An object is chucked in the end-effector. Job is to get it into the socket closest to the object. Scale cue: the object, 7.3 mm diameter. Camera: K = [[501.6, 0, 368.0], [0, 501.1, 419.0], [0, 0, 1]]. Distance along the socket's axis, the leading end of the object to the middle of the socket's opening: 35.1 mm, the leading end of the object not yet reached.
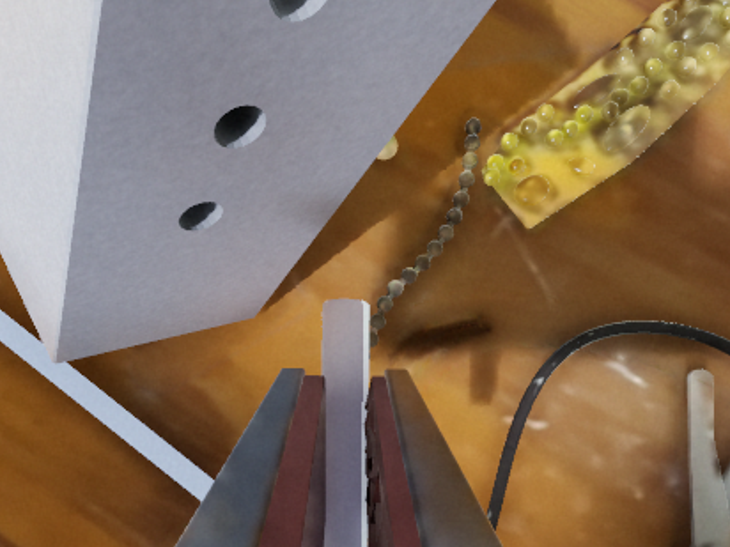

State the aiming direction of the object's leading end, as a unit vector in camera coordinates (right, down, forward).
[0.01, -1.00, -0.06]
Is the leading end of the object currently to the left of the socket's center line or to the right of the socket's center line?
Right
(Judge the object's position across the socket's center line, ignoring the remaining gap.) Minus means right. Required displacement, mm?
2.3 mm
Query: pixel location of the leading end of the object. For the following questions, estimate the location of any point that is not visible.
(345, 302)
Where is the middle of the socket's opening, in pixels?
(240, 127)
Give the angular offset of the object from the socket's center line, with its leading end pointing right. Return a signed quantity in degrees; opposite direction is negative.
27.5
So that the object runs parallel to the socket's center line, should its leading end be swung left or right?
Left
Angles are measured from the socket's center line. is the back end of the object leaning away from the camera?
yes
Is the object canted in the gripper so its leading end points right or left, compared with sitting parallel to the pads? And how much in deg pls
Right, 0.2°
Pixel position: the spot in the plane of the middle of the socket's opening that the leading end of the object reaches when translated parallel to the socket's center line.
(245, 105)
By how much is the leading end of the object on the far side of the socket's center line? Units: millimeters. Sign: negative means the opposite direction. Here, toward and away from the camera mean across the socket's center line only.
-4.0
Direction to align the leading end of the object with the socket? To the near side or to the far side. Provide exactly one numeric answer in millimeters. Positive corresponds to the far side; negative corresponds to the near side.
4.0
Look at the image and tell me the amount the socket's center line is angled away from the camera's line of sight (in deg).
54.8°
